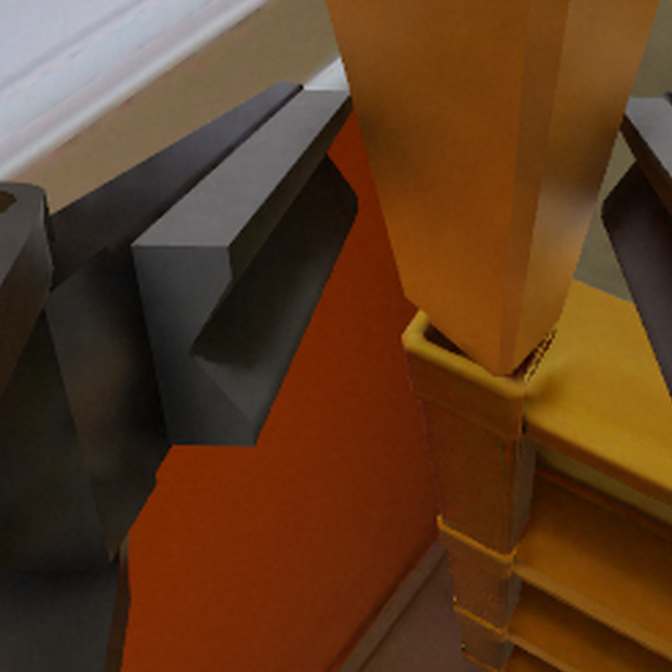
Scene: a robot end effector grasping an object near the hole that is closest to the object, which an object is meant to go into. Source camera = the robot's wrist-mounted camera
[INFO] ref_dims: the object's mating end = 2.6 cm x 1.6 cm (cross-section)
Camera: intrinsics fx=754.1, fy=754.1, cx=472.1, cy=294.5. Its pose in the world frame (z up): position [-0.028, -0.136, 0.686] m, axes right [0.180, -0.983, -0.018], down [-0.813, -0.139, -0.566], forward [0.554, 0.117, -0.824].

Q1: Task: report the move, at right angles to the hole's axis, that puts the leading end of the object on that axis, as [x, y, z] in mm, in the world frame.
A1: [0.3, 0.5, 0.0]

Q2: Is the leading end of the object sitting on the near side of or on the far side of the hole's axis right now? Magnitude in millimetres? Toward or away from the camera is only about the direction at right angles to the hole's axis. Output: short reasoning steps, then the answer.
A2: Lower end at (481, 326), hole at (479, 333)
Gap along the axis ≈ 4.0 mm
Pushed straight in, it lands at (481, 334)
Its miss has a component of 1.1 px to the near side
Scale that way ≈ 3.2 px/mm
Offset = 1.1 / 3.2 = 0.3 mm
Answer: near side, 0.3 mm

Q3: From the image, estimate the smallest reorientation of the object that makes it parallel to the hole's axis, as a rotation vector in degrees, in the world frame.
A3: [-3, 14, 0]

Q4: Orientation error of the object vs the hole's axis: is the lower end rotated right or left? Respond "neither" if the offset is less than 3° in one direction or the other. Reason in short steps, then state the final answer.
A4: Lower end at (481, 326)
50 mm back along its center line: (481, 250)
If it were straight, that would be at (479, 198)
The difference has a component of 1.4 px right
At about 4.91 px/mm, that's 1.4 / 4.91 = 0.3 mm
Its top leans asin(0.3 / 50) = 0° that way
Answer: neither

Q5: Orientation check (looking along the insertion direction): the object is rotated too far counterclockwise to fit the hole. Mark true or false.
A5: False

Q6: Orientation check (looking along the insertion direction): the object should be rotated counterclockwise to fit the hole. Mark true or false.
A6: True

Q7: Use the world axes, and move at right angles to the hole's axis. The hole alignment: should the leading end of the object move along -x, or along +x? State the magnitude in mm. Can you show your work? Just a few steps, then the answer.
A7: Move right ≈ -0.5 mm, along [0.19, -0.98, 0.00]
Move to the far side ≈ 0.4 mm, along [0.98, 0.19, 0.00]
x: -0.5 × 0.19 + 0.4 × 0.98 = 0.3 mm
Answer: +x, 0.3 mm

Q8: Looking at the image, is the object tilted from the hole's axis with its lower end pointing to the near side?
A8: no

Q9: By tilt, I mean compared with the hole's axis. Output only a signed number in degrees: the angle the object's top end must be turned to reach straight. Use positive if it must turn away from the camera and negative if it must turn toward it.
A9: 14

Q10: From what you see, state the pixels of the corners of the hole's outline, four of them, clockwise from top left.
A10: (450, 290), (539, 329), (510, 380), (419, 338)

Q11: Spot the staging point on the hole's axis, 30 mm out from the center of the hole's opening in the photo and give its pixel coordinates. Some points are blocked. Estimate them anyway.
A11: (478, 266)

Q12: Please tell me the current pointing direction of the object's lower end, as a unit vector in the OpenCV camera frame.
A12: [0.01, 0.35, 0.94]
